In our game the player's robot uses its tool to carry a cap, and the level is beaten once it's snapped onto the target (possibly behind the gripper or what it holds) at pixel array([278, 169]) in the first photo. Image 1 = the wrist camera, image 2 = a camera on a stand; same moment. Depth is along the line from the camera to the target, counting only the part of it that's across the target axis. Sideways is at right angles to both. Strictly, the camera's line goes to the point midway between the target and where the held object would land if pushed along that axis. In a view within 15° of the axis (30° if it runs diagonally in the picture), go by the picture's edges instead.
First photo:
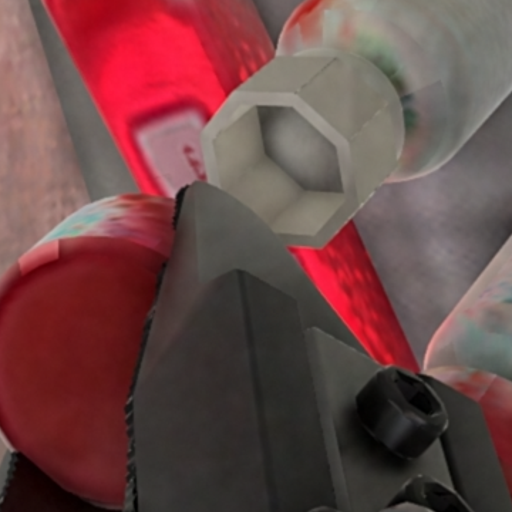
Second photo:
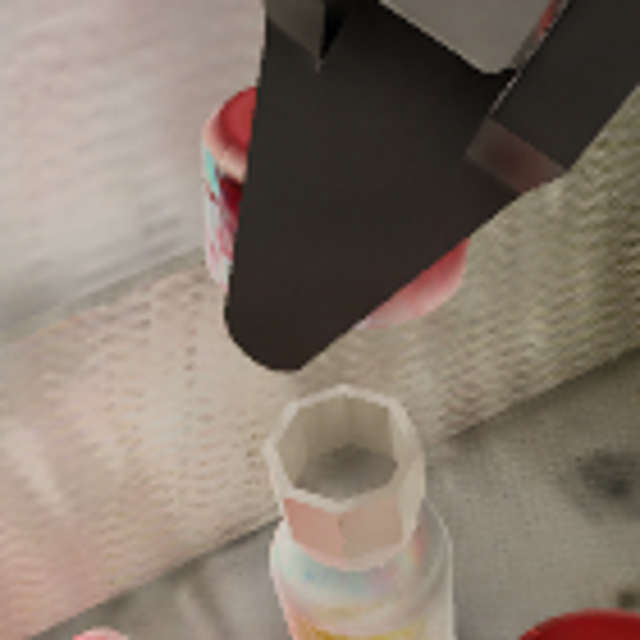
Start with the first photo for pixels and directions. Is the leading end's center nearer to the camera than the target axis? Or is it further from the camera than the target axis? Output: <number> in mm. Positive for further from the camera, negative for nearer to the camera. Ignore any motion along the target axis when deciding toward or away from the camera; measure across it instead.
-0.6

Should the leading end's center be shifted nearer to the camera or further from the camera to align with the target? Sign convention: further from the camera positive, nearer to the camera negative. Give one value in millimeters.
0.6

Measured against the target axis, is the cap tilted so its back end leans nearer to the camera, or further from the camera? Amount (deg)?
16 degrees nearer

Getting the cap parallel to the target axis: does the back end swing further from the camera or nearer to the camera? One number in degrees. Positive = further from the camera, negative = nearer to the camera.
16

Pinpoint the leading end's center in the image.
x=153, y=320

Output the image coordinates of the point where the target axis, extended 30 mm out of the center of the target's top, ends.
x=123, y=313

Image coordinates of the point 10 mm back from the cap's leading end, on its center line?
x=115, y=365

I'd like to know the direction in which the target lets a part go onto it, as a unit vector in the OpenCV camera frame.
[0.52, -0.30, 0.80]

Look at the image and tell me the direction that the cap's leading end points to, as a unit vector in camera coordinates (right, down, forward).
[0.32, -0.15, 0.93]

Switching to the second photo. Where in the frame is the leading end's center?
x=333, y=260

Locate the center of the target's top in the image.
x=341, y=445

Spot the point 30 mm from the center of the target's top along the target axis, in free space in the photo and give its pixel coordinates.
x=307, y=245

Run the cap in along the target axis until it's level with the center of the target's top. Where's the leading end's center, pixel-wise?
x=360, y=448

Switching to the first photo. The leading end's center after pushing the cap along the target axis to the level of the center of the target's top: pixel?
x=296, y=182

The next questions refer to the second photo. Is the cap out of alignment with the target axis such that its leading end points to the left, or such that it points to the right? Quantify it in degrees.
11 degrees left

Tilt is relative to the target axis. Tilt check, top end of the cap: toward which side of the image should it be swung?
Left
